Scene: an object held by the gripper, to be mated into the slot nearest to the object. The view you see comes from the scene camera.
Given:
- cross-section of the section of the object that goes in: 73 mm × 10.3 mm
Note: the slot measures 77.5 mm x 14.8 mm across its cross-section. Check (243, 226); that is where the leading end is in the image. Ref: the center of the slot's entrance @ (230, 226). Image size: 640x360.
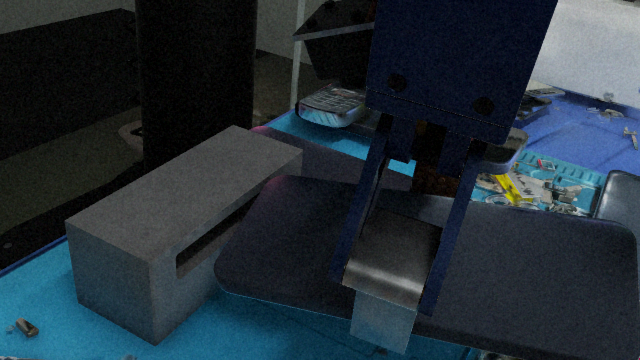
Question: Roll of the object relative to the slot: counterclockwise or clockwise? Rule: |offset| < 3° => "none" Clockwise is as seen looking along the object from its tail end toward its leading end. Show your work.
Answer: Across its leading end, its midline runs from (212, 274) to (270, 184)
Matched to the slot, that would run from (209, 263) to (271, 195)
So it's rolled about 12° counterclockwise
Final answer: Counterclockwise
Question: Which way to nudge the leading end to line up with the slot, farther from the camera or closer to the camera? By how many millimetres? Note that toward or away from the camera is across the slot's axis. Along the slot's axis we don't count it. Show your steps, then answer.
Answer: Leading end at (243, 226), slot at (230, 226)
Gap along the axis ≈ 7.1 mm
Pushed straight in, it lands at (231, 221)
Its miss has a component of 1.5 px closer to the camera
Scale that way ≈ 1.0 px/mm
Offset = 1.5 / 1.0 = 1.5 mm
Final answer: 1.5 mm farther
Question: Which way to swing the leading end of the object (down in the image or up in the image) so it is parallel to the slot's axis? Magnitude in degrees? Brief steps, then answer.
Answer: Leading end at (243, 226)
50 mm back along its center line: (343, 244)
If it were straight, that would be at (335, 266)
The difference has a component of 23.2 px up in the image
At about 2.26 px/mm, that's 23.2 / 2.26 = 10.3 mm
Its tail end leans asin(10.3 / 50) = 12° that way, so its leading end points down in the image
Final answer: 12° up
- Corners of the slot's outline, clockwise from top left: (175, 255), (275, 180), (274, 203), (176, 282)
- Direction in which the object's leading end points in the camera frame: [-0.93, -0.13, 0.34]
